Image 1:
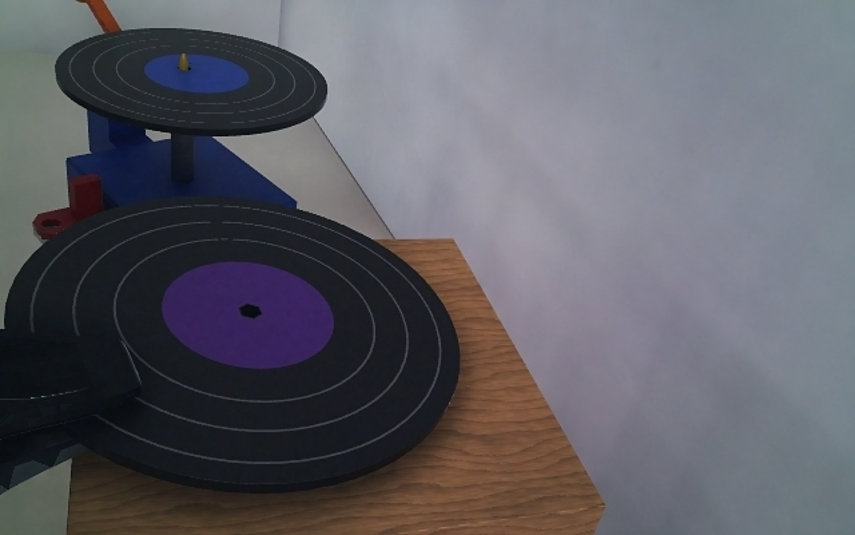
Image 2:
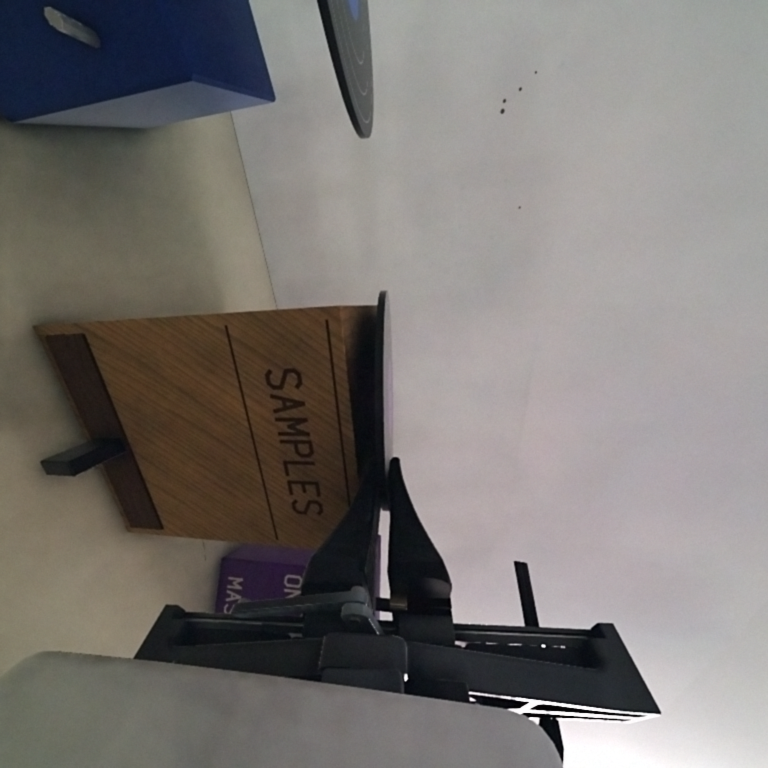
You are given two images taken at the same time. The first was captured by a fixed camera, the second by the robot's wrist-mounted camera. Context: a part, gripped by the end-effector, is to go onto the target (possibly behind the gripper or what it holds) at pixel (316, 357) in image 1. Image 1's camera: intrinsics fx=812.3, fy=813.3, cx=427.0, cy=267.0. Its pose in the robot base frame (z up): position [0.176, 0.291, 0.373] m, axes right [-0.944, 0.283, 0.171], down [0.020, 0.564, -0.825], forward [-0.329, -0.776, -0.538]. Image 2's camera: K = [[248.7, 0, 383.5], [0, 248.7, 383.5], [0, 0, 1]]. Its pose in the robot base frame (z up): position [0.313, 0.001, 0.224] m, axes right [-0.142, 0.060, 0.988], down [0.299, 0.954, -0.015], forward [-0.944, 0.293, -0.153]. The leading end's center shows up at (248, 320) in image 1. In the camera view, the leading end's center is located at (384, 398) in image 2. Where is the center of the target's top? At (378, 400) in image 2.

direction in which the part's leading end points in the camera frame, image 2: [-1.00, 0.01, 0.06]
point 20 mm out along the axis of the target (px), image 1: (322, 312)
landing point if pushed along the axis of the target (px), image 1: (247, 341)
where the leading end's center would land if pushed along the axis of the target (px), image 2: (372, 398)
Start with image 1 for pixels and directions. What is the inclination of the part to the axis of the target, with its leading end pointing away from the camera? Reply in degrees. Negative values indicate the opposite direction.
1
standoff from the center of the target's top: 9.7 mm
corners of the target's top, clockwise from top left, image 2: (339, 304), (385, 304), (392, 436), (366, 555)
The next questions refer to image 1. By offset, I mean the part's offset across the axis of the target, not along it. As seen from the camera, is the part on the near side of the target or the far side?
far
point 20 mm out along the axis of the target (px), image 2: (401, 400)
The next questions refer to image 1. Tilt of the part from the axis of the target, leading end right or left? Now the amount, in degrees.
left, 5°
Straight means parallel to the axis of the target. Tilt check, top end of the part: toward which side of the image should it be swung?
Left
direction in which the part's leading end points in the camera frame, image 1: [-0.26, 0.81, 0.53]
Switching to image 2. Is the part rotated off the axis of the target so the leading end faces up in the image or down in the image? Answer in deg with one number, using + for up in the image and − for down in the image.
0
